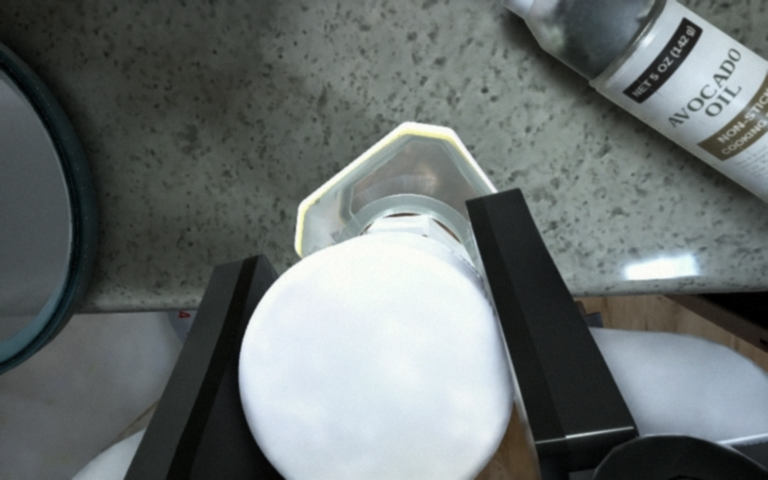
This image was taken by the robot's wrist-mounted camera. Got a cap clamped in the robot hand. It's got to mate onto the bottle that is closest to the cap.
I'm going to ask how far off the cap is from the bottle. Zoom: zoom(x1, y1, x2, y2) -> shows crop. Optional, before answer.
zoom(210, 110, 580, 480)
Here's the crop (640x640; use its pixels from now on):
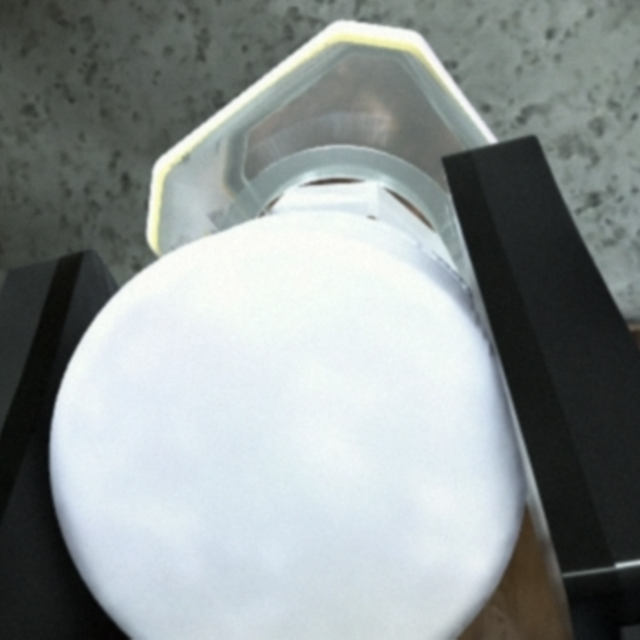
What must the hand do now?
Tilt the cap's rear end 4 degrees right and 7 degrees away from the camera, pivoting on its leading end. Move the cap 3 mm towards the camera. Then slide it straight on.
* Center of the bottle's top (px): (333, 327)
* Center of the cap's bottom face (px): (318, 388)
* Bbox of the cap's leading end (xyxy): [145, 211, 502, 563]
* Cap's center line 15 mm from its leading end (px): (292, 437)
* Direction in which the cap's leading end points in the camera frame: [0.14, -0.03, 0.99]
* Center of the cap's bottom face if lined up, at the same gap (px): (328, 357)
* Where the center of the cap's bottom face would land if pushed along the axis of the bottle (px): (324, 354)
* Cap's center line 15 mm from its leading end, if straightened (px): (304, 466)
